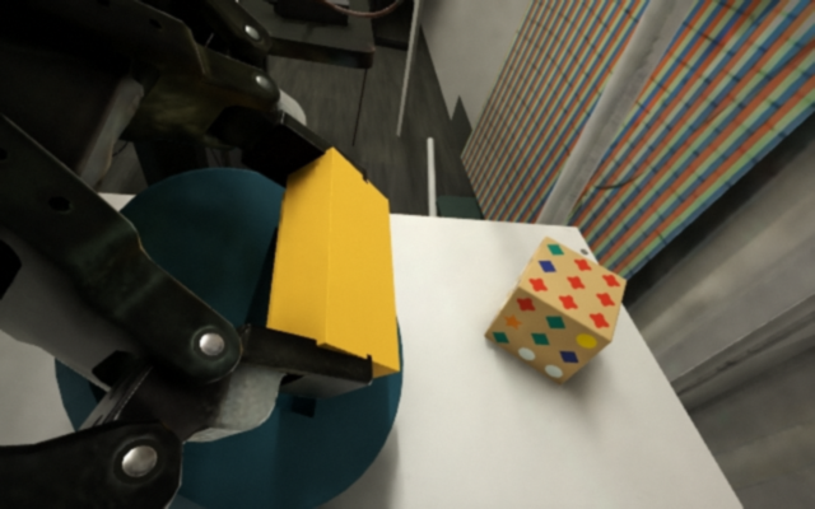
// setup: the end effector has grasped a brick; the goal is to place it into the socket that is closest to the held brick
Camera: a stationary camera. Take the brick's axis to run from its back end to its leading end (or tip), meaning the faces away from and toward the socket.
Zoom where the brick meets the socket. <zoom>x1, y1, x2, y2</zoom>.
<zoom>100, 99, 510, 509</zoom>
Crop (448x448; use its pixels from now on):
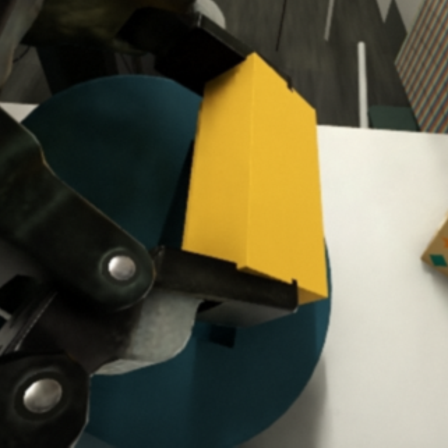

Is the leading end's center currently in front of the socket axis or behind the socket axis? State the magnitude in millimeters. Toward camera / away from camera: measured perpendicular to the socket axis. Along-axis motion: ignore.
6 mm in front

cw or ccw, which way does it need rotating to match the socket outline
cw

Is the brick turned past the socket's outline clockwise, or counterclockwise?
counterclockwise

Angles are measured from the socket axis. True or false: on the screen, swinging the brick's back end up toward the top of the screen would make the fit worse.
False

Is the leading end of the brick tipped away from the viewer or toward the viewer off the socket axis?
toward
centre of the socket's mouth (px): (210, 235)
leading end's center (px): (224, 195)
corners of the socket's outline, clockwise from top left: (191, 139), (260, 182), (233, 349), (133, 317)
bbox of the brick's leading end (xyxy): [176, 97, 255, 304]
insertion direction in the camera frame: [-0.75, 0.41, 0.51]
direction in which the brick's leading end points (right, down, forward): [-0.86, 0.33, 0.40]
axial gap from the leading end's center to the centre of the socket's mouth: 20 mm
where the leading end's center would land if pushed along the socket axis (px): (184, 220)
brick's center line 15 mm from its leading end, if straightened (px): (257, 175)
